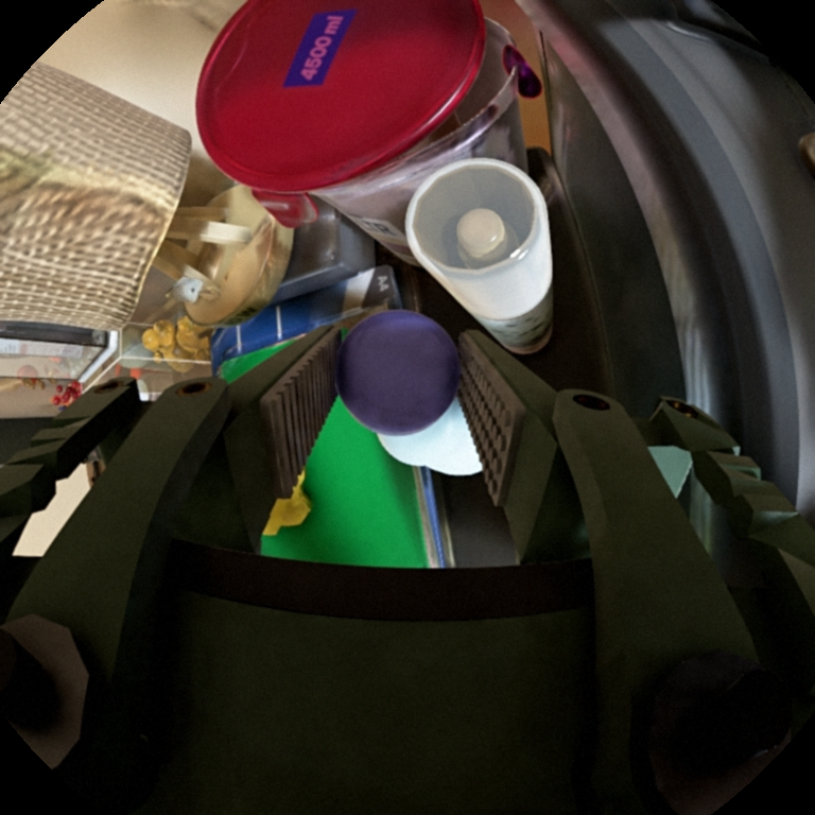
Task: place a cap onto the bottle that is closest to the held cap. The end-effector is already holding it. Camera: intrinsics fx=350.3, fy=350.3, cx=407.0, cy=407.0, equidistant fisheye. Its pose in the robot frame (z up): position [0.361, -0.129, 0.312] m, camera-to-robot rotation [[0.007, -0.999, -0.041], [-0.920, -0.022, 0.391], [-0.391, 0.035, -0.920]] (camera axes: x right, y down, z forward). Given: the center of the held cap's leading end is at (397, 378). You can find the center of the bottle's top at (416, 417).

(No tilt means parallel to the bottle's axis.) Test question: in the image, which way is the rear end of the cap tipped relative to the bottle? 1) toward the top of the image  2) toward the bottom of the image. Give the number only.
1

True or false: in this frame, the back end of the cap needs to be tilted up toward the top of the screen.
False

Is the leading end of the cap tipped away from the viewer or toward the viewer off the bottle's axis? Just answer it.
Away

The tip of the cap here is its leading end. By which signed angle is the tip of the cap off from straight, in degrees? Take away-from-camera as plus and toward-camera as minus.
+26°

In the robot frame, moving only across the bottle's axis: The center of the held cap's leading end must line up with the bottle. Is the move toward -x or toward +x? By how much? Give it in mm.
-x, 14.6 mm

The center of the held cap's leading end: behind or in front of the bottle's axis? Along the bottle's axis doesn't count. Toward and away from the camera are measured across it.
Behind

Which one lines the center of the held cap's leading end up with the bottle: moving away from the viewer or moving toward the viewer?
Toward

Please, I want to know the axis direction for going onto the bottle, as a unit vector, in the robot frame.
[0.00, 0.00, -1.00]

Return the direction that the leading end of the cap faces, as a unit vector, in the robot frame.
[-0.22, 0.42, -0.88]

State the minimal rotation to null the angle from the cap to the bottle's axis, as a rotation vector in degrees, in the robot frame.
[-25, -13, 0]

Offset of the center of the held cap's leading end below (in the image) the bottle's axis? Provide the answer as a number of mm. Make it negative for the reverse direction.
-14.8

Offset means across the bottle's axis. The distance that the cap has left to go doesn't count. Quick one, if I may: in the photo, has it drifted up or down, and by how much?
Up, 14.8 mm

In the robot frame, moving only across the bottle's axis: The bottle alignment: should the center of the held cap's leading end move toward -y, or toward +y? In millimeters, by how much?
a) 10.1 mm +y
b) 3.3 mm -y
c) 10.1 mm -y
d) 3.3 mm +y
b
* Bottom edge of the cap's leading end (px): (399, 436)
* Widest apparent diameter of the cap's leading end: 116 px
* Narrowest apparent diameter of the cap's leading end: 111 px
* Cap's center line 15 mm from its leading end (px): (397, 366)
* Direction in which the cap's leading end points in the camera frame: [-0.04, 0.18, 0.98]
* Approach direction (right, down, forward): [0.39, -0.03, 0.92]
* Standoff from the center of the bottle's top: 10.9 mm
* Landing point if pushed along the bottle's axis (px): (408, 379)
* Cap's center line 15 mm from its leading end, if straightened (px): (377, 376)
